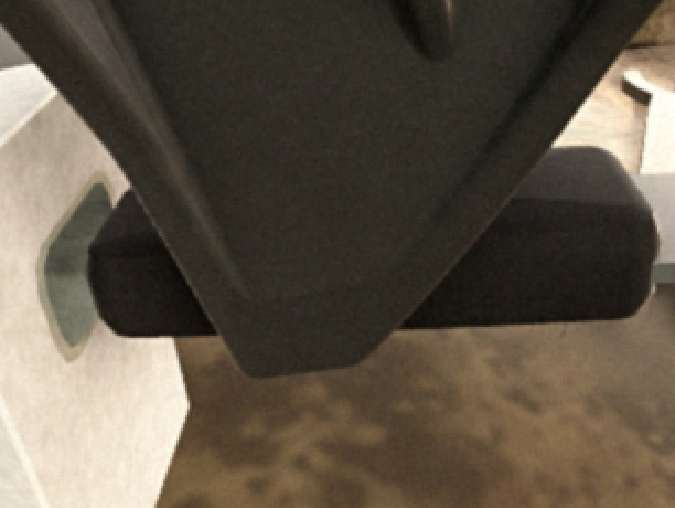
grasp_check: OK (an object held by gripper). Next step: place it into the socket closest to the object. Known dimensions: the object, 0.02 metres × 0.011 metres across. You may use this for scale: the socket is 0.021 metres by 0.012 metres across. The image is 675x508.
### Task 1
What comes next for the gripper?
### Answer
It's lined up and straight, so guide it straight in.
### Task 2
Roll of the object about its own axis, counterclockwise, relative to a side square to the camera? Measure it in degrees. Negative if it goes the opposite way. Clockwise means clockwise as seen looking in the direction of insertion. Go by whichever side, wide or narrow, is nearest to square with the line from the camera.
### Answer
29
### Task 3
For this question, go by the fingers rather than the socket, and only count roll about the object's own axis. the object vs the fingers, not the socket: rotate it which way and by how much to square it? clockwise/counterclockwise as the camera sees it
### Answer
counterclockwise, 6°
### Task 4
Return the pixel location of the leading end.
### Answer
(110, 255)
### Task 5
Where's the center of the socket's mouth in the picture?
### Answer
(87, 260)
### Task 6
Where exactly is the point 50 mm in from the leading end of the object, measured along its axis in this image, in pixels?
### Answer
(583, 226)
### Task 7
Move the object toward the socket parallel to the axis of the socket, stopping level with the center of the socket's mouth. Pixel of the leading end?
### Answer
(85, 257)
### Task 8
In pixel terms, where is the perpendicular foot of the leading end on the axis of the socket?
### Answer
(112, 258)
